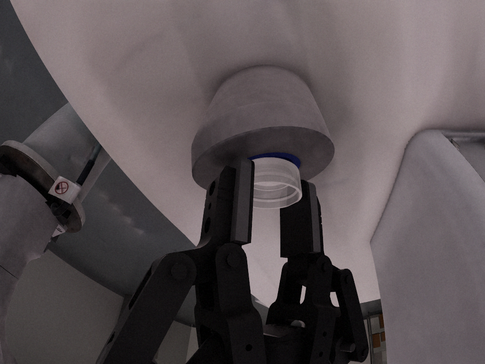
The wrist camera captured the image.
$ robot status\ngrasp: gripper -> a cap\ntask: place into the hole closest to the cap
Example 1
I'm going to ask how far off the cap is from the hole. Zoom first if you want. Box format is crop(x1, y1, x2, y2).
crop(230, 110, 340, 220)
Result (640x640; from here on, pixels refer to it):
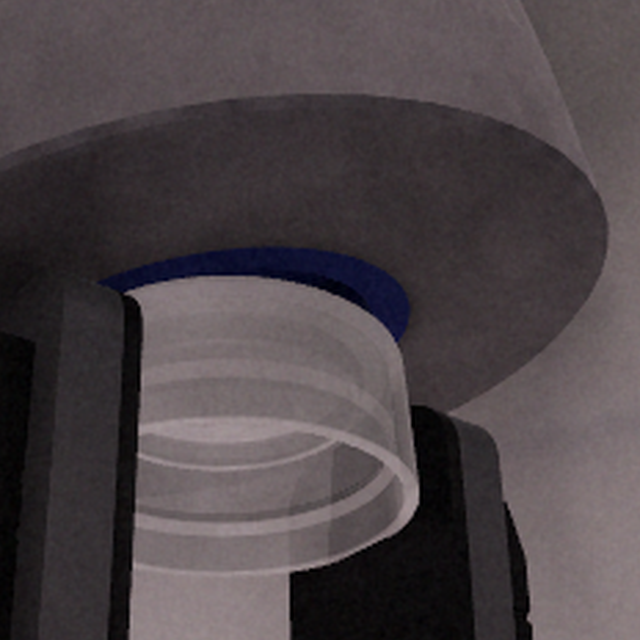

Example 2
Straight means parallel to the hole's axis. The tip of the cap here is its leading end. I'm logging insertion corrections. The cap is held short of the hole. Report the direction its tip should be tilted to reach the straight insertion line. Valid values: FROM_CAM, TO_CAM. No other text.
TO_CAM

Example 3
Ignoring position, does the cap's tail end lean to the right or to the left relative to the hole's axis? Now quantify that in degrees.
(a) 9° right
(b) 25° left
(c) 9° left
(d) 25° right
c

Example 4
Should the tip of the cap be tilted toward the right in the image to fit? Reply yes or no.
no

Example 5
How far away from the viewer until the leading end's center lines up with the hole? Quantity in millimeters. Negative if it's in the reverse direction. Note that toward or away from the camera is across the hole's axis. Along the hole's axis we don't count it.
7

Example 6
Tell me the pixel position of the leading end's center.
(223, 371)

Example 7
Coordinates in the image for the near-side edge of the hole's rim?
(187, 276)

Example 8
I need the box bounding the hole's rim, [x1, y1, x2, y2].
[32, 268, 371, 425]

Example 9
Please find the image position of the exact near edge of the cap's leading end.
(207, 271)

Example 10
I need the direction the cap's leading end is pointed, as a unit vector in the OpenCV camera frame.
[0.04, -0.89, 0.46]

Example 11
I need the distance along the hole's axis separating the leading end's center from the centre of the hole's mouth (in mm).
5 mm

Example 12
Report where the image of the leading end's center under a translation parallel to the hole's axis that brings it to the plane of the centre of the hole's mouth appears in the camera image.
(212, 320)

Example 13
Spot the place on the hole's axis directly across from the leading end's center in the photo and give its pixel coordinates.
(213, 405)
